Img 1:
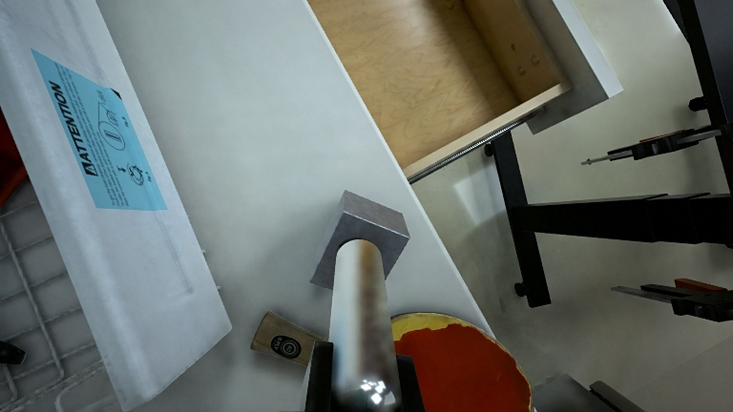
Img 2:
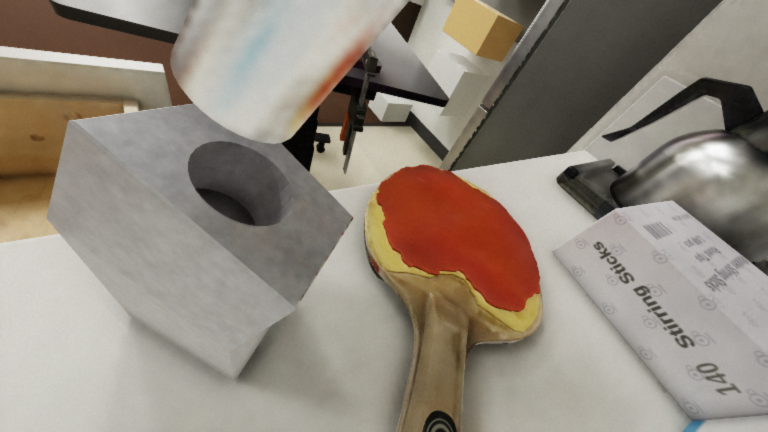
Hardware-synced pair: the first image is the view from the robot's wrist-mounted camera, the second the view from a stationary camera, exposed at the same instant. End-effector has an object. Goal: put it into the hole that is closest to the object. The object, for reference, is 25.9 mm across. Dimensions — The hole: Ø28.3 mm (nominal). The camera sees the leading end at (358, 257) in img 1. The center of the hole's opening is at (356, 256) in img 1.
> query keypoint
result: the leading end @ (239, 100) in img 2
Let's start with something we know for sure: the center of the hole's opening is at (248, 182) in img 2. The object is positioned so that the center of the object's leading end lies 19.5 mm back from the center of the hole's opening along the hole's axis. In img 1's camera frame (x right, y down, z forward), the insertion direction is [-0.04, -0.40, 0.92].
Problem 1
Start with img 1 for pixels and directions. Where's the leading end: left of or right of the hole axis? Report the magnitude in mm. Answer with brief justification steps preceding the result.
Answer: Leading end at (358, 257), hole at (356, 256)
Gap along the axis ≈ 19.5 mm
Pushed straight in, it lands at (358, 240)
Its miss has a component of 2.5 px right
Scale that way ≈ 1.56 px/mm
Offset = 2.5 / 1.56 = 1.6 mm
So: Right, 1.6 mm

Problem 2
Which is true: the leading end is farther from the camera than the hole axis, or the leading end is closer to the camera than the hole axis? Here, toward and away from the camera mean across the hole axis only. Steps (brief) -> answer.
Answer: Img 1: leading end at (358, 257), hole at (356, 256)
Img 2: leading end at (239, 100), hole at (248, 182)
Let g be the gap along the axis, d the offset away from img 1's camera, and s the offset to the right in img 1
s ≈ 1.6 mm
In img 1 it looks 0.6 mm out along the axis: 0.54 g + 0.84 d - 0.01 s = 0.6
In img 2 it looks 13.8 mm out along the axis: 0.73 g + 0.13 d + 0.67 s = 13.8
Solving: g = 19.5 mm, d = -11.8 mm
So: Closer

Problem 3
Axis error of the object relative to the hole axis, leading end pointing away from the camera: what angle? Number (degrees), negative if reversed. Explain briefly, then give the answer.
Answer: If it were straight, the object would be seen about 33° from end-on
It's seen about 34° from end-on
Its rear end leans 34 - 33 = 1° farther from the camera, so its leading end points closer to the camera
So: -1
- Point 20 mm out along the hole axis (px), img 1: (356, 275)
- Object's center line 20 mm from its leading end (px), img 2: (289, 23)
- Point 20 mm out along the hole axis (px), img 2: (287, 134)
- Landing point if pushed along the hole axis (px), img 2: (204, 154)
